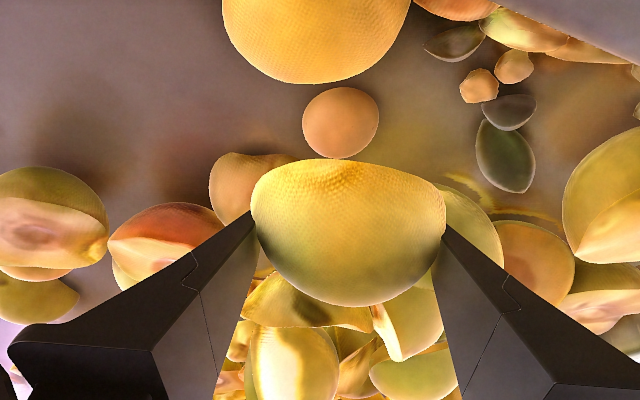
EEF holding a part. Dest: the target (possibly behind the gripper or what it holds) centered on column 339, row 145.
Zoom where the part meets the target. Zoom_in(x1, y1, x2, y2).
zoom_in(190, 90, 470, 370)
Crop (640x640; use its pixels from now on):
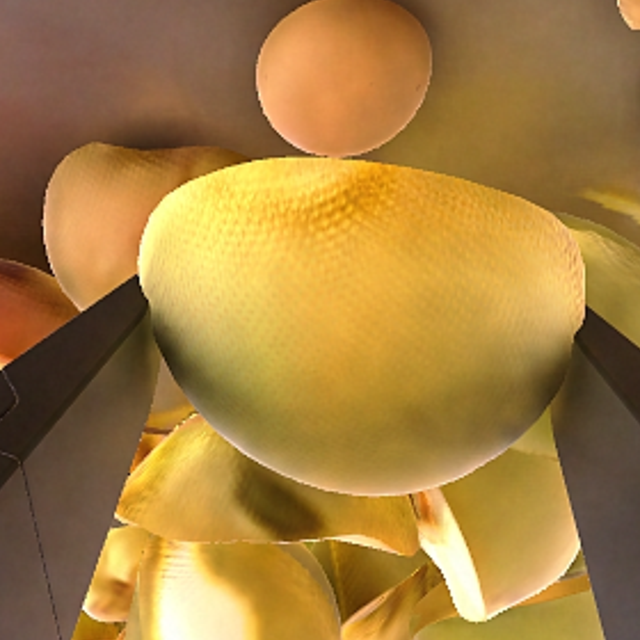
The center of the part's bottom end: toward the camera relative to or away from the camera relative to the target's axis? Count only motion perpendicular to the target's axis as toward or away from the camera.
Toward
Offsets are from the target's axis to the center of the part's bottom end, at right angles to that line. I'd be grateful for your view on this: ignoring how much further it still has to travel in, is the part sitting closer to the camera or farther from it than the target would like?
closer
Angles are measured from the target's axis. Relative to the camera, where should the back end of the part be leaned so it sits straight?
Toward the camera
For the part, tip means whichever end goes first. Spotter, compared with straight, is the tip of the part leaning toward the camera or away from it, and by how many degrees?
Toward the camera, 4°
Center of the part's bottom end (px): (356, 275)
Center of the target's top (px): (341, 125)
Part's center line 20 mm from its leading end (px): (351, 399)
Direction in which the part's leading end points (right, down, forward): [0.07, -0.83, 0.55]
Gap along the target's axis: 33.3 mm
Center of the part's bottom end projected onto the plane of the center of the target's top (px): (360, 115)
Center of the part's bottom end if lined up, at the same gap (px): (334, 285)
